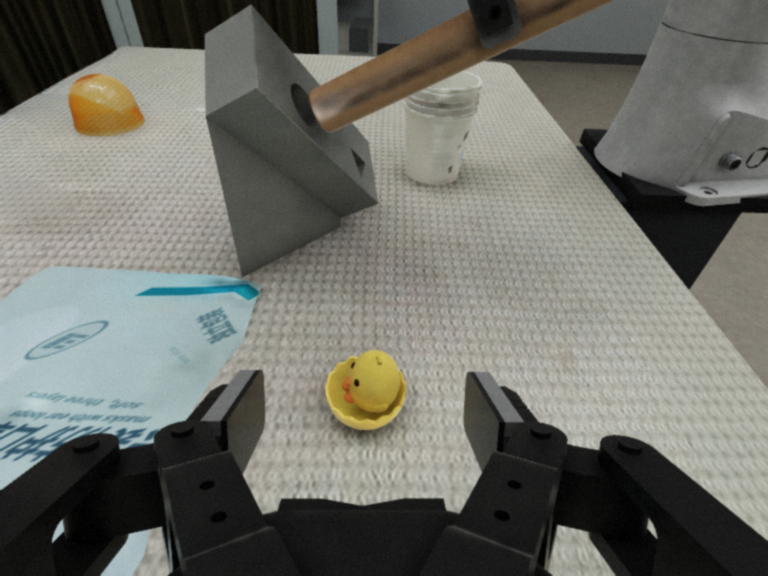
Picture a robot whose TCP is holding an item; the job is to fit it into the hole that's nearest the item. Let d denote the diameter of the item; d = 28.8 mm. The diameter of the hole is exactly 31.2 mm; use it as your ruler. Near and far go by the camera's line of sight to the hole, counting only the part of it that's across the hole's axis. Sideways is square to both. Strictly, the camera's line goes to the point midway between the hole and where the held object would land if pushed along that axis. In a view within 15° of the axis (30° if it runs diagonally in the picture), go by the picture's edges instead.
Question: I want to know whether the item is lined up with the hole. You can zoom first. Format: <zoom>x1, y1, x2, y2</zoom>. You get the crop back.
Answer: <zoom>270, 0, 480, 210</zoom>
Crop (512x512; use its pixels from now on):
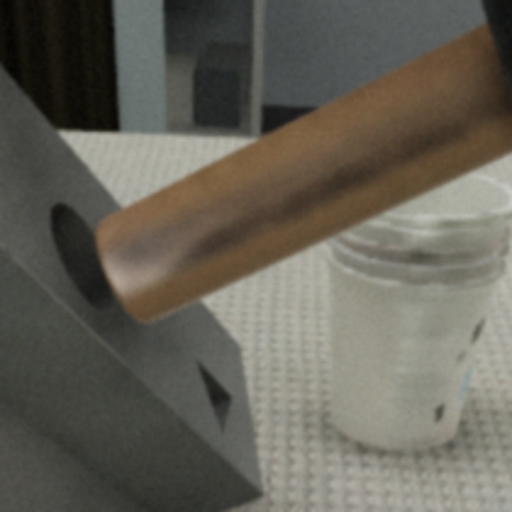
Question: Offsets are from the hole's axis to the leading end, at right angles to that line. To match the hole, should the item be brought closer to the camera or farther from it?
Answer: Farther
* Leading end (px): (122, 274)
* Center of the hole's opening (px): (84, 258)
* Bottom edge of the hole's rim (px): (110, 311)
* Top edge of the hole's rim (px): (57, 203)
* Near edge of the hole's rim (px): (64, 267)
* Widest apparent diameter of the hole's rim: 120 px
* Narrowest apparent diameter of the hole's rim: 41 px
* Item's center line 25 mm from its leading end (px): (201, 235)
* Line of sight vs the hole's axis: 68.1°
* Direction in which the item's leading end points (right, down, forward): [-0.89, 0.27, 0.36]
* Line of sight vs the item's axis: 69.5°
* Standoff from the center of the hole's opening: 12.3 mm
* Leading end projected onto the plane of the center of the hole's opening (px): (85, 292)
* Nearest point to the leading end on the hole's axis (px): (120, 240)
